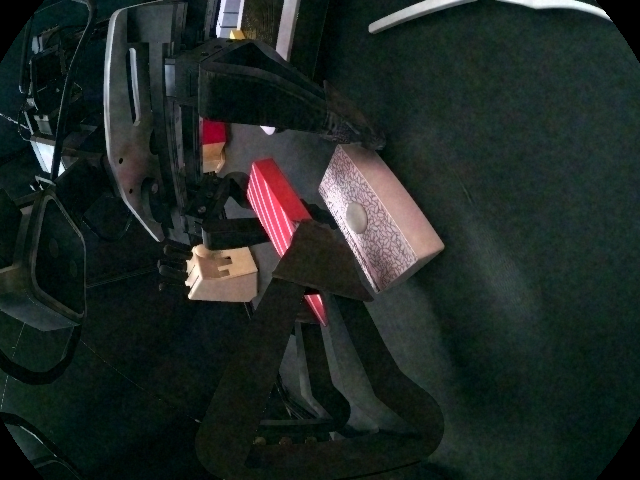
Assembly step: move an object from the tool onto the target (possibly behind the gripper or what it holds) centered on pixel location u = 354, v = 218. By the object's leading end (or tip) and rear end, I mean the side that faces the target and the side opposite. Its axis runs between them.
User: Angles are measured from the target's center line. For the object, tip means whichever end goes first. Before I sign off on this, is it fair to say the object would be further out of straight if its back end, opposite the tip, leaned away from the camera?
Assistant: No

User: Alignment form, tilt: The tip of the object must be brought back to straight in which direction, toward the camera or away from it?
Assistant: The tip must be brought back 6° toward the camera.

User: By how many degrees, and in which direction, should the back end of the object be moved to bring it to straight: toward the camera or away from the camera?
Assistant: 6°, away from the camera

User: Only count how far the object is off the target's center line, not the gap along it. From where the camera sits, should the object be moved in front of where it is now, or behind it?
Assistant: in front

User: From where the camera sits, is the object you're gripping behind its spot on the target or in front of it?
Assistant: Behind

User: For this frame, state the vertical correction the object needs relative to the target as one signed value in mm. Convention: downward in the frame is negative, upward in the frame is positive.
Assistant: +1.8 mm

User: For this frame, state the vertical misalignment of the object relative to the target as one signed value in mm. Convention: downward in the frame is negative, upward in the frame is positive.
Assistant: -1.8 mm

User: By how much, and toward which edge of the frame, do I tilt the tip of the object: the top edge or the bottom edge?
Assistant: 6° toward the bottom edge

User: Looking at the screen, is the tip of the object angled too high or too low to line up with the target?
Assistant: Too high
